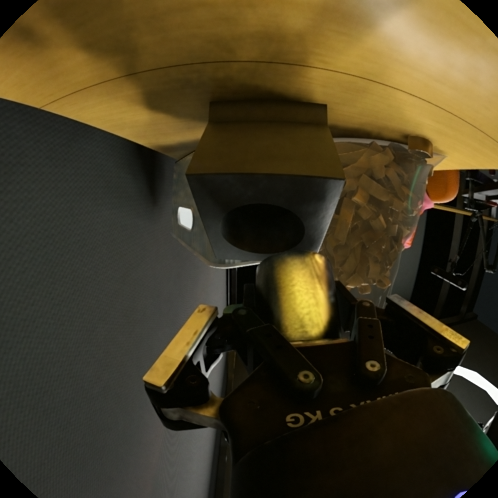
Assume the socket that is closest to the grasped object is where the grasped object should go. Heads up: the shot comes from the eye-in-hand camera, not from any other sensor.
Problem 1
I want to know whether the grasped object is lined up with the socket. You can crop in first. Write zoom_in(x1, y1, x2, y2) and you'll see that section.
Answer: zoom_in(200, 150, 400, 350)
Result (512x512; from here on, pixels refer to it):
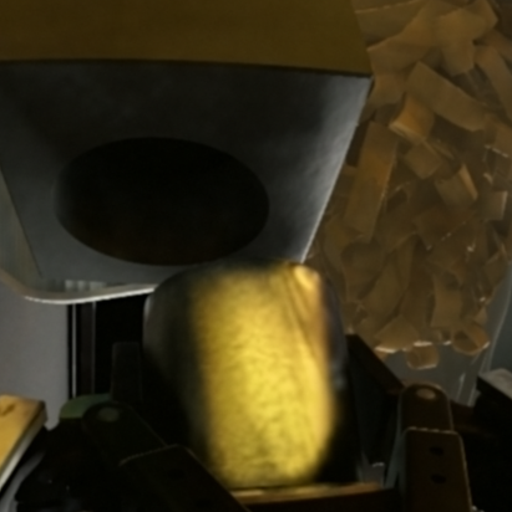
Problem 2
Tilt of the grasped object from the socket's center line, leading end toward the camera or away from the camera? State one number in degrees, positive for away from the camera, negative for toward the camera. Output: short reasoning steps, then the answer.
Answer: If it were straight, the grasped object would be seen about 64° from end-on
It's seen about 66° from end-on
Its tail end leans 66 - 64 = 2° away from the camera, so its leading end points toward the camera
Final answer: -2
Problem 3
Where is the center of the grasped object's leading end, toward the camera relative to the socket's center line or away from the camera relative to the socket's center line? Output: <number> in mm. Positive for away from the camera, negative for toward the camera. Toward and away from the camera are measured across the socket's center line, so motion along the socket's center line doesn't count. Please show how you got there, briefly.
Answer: Leading end at (240, 299), socket at (159, 211)
Gap along the axis ≈ 13.9 mm
Pushed straight in, it lands at (240, 258)
Its miss has a component of 44.9 px away from the camera
Scale that way ≈ 1.85 px/mm
Offset = 44.9 / 1.85 = 24.3 mm
Final answer: +24.3
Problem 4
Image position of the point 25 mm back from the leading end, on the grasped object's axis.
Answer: (246, 381)
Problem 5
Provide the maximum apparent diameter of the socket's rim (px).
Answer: 218
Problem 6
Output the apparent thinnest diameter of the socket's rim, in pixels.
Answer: 128
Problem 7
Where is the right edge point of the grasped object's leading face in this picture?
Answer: (333, 295)
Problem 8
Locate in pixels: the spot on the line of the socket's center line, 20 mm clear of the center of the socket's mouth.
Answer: (155, 276)
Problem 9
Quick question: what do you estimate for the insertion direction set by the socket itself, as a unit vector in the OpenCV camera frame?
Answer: [0.09, -0.86, 0.50]
